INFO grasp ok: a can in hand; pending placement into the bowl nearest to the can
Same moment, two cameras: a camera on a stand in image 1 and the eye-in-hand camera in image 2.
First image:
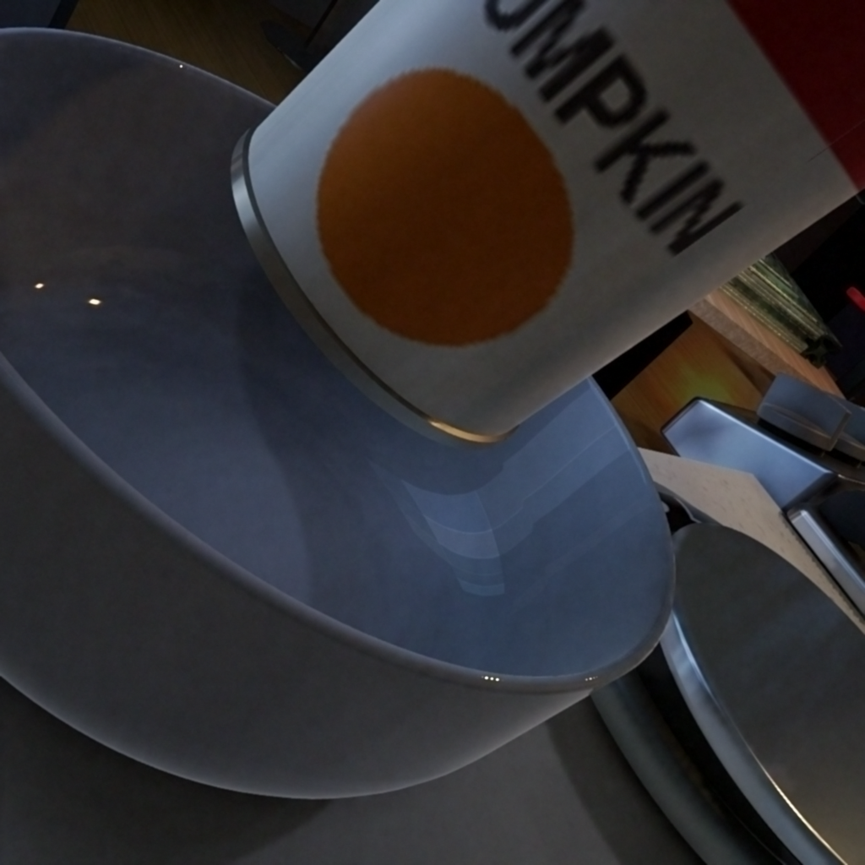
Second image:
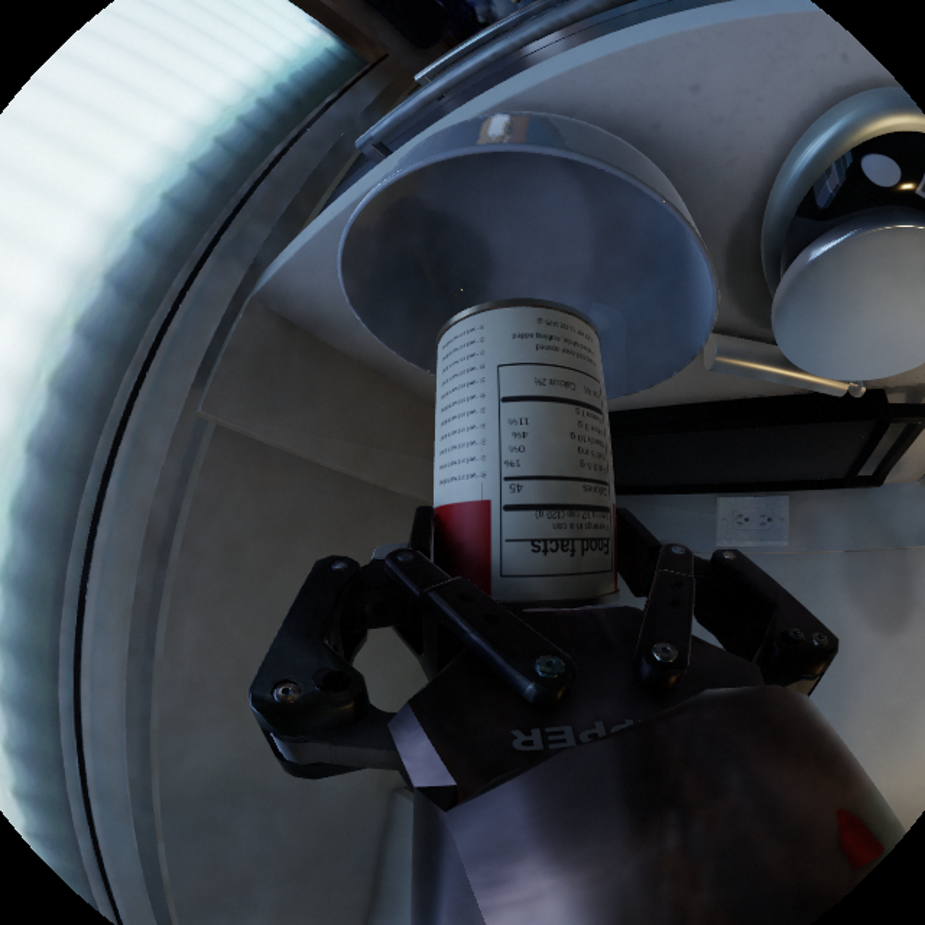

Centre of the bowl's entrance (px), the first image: [357, 315]
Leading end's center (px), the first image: [387, 283]
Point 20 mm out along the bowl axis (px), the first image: [414, 243]
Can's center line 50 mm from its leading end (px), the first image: [593, 110]
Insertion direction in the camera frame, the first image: [-0.60, 0.66, 0.45]
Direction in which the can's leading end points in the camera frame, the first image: [-0.73, 0.52, 0.45]
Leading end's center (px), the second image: [518, 346]
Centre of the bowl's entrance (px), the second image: [523, 315]
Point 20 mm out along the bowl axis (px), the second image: [518, 350]
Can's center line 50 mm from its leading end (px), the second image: [523, 450]
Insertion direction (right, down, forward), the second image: [0.18, -0.94, 0.28]
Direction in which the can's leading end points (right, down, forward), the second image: [0.01, -0.97, 0.23]
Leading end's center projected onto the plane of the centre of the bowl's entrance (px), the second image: [521, 325]
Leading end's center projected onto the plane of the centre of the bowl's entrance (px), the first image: [351, 329]
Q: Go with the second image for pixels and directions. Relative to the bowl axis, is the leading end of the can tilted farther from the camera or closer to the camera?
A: Closer
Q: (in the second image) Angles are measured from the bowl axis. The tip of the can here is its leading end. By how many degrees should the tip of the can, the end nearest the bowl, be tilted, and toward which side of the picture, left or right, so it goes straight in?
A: 10° to the right
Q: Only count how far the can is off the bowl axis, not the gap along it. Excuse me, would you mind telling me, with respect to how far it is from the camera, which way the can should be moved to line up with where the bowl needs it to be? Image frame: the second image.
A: Nearer the camera
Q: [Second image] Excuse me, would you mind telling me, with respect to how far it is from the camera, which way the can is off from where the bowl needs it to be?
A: Too far from the camera
